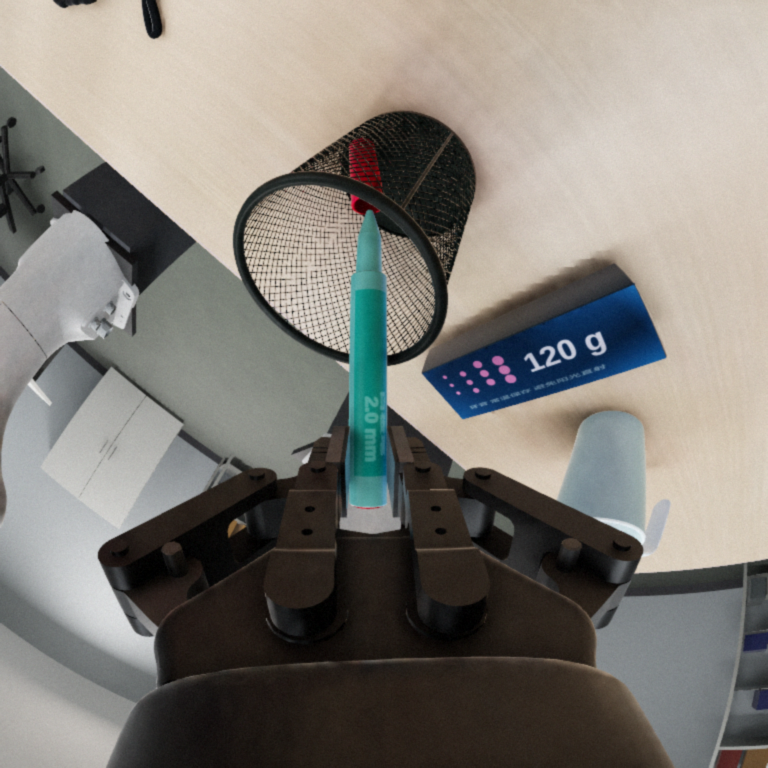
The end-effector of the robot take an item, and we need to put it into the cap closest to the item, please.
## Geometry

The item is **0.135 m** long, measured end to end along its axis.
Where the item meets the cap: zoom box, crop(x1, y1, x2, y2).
crop(330, 170, 430, 270)
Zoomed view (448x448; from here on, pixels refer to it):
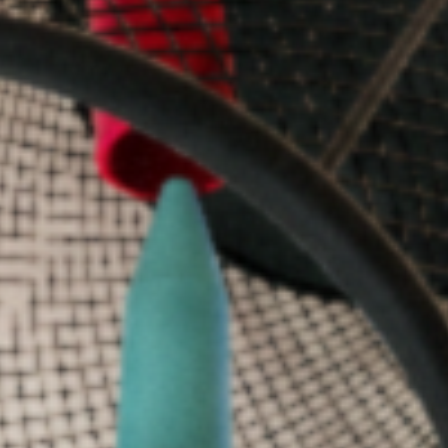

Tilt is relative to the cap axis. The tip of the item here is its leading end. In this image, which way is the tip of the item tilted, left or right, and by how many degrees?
Right, 6 degrees

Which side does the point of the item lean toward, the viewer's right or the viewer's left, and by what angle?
The viewer's right, 6°

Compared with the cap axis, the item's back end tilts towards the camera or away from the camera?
away

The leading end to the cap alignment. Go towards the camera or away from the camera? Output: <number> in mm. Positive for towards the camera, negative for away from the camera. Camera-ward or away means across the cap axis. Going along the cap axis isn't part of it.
+0.4

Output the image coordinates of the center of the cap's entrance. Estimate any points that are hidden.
(172, 157)

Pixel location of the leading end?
(178, 183)

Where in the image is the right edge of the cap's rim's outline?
(236, 150)

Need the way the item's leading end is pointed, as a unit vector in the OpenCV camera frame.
[0.00, -0.99, 0.10]

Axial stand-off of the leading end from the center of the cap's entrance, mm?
3.3 mm

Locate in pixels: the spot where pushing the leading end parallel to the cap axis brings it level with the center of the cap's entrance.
(175, 159)

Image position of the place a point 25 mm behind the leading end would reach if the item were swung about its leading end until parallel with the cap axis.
(201, 375)

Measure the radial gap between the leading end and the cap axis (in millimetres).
0.5 mm
